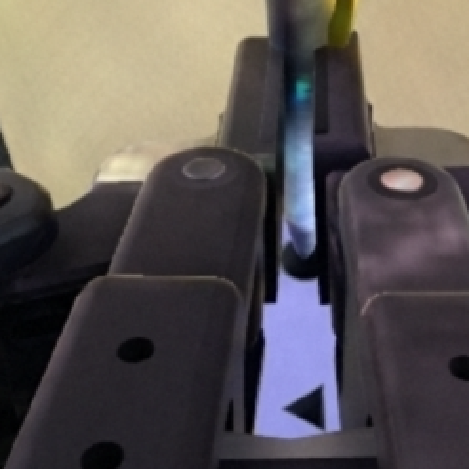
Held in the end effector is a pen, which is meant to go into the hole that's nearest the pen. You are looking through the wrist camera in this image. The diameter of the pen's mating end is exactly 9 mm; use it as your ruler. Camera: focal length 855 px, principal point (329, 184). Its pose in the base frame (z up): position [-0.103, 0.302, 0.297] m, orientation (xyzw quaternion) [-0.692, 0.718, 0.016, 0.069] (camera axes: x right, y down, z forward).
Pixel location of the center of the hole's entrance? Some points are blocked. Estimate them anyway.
(305, 258)
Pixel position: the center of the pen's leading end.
(304, 258)
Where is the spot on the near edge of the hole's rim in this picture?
(305, 280)
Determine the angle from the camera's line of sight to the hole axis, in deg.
28°
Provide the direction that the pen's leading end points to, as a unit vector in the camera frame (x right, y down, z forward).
[-0.02, 0.42, 0.91]
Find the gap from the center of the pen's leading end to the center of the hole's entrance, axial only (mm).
1.1 mm
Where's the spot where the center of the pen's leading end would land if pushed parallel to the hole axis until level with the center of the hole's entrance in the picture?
(304, 260)
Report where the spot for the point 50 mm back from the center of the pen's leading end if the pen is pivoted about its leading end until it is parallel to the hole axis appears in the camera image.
(306, 128)
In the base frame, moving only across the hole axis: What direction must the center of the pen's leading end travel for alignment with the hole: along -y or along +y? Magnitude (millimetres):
-y, 0.2 mm
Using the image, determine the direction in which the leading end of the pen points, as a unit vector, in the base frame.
[-0.35, 0.15, -0.93]
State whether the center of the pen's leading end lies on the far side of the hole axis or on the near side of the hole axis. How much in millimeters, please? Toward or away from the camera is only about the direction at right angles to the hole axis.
Near side, 0.5 mm
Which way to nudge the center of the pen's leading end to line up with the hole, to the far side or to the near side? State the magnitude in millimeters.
Far side, 0.5 mm
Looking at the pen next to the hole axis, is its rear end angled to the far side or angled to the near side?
Near side
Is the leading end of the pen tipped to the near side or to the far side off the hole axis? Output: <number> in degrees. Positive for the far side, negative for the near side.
8
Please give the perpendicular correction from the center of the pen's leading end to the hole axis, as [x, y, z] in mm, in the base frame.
[0.4, -0.2, -0.3]
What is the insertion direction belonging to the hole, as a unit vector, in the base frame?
[-0.48, 0.16, -0.86]
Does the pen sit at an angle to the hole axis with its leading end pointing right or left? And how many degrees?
Right, 1°
